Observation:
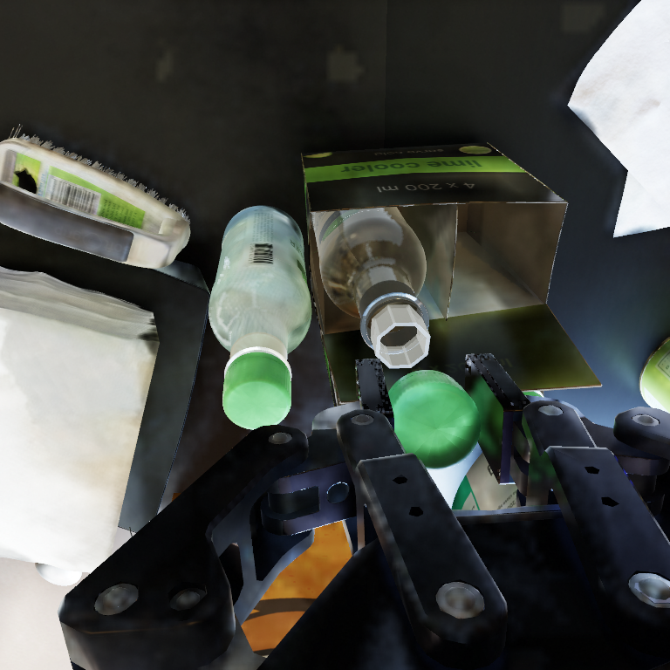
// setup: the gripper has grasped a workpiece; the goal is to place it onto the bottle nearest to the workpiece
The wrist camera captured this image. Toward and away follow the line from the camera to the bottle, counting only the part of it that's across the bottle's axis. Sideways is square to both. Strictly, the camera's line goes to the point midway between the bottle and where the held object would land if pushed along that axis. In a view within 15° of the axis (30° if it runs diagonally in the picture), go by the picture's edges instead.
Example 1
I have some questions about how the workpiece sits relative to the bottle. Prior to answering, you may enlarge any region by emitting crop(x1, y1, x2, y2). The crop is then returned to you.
crop(300, 280, 550, 530)
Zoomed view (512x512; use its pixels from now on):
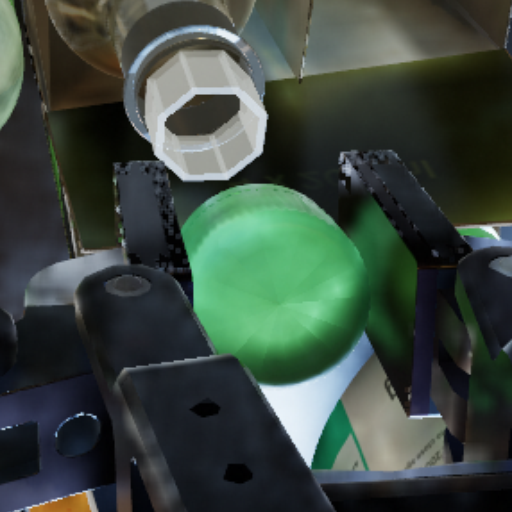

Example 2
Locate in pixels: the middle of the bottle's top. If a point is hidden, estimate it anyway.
(210, 135)

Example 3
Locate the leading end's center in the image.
(257, 268)

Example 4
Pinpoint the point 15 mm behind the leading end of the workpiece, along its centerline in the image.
(276, 300)

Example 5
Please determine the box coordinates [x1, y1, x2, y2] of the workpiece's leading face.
[170, 183, 343, 351]

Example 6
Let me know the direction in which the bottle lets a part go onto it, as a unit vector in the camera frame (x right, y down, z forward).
[-0.09, -0.51, 0.86]

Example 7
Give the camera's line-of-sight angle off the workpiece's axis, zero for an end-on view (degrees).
19°

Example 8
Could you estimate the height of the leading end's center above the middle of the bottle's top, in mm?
36.5 mm

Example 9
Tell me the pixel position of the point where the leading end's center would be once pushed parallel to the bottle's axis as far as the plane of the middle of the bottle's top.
(208, 137)

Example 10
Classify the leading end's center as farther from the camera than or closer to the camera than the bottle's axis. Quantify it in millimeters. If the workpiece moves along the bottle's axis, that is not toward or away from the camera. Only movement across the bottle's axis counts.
farther, 0.3 mm

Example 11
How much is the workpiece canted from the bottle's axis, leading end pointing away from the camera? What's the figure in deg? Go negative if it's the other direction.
22
